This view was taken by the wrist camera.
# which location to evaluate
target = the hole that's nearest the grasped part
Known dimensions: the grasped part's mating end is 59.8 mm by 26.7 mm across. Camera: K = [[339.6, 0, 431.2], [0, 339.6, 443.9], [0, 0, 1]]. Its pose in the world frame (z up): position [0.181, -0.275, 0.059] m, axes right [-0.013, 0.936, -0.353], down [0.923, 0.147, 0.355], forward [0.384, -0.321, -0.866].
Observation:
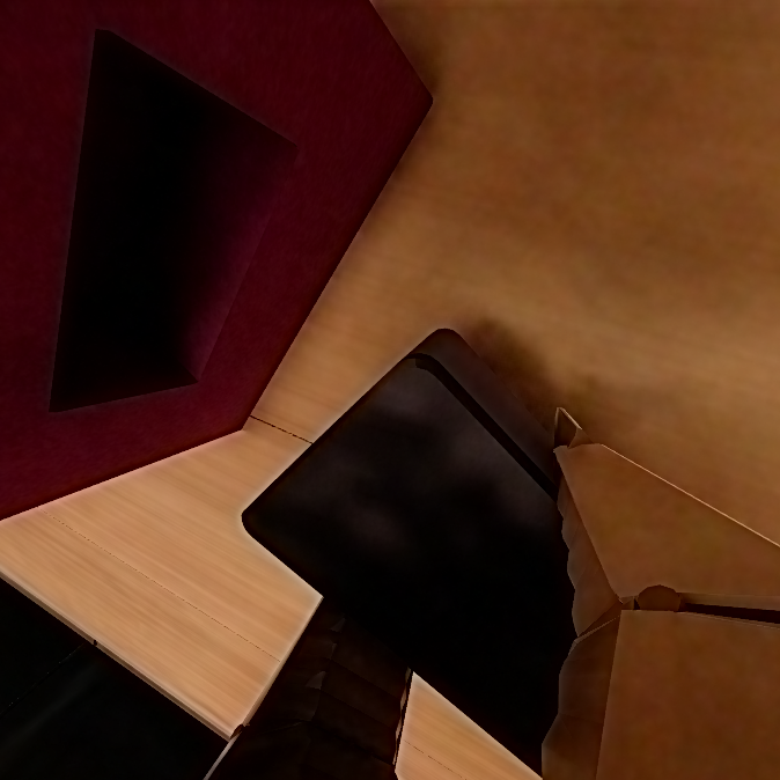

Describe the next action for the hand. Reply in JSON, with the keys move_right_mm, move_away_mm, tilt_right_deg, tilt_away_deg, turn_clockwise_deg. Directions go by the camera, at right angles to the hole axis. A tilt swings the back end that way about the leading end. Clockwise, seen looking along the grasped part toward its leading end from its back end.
{"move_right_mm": -4.8, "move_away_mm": -5.1, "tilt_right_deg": -3, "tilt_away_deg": -12, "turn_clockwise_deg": -1}

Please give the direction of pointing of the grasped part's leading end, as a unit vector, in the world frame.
[-0.73, -0.66, 0.19]

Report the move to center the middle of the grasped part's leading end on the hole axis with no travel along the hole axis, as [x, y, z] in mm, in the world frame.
[0.2, -0.2, 7.0]

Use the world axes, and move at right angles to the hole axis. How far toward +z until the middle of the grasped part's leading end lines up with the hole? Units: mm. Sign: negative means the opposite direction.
7

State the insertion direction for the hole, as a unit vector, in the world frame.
[-0.67, -0.74, 0.00]

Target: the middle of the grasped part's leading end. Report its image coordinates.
(334, 422)

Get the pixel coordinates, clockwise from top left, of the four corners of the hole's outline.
(96, 22), (301, 146), (198, 383), (48, 414)

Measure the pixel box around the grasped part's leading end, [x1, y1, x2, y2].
[233, 319, 441, 520]

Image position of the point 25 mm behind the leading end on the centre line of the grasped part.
(416, 501)

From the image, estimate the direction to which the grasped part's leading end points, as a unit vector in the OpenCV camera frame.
[-0.68, -0.70, -0.23]

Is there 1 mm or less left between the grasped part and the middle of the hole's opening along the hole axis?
No

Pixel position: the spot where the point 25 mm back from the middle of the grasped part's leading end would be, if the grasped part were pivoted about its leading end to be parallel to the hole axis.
(416, 508)

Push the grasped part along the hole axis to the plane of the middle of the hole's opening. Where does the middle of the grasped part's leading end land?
(204, 285)
